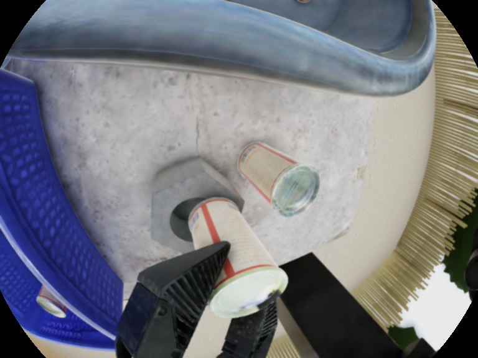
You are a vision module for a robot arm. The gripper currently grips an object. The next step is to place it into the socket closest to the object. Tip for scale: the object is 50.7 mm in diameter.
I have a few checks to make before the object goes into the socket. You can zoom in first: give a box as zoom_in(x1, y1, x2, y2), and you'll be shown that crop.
zoom_in(130, 130, 330, 330)
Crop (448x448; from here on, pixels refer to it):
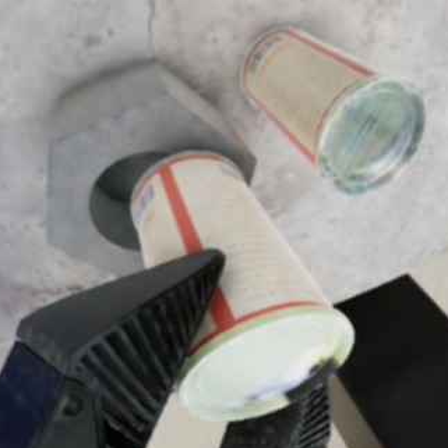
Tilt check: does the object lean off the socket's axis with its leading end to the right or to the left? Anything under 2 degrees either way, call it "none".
none
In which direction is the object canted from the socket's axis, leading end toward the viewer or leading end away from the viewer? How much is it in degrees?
Away, 1 degree
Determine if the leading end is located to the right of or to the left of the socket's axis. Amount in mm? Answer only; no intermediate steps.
Right, 16.8 mm
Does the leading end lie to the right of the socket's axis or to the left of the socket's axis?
Right
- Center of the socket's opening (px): (149, 205)
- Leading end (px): (190, 203)
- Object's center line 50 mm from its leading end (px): (226, 284)
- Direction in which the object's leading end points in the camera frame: [-0.34, -0.35, 0.87]
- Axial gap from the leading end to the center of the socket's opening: 4.3 mm
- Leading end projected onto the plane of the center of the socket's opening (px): (187, 197)
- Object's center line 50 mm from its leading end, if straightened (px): (224, 287)
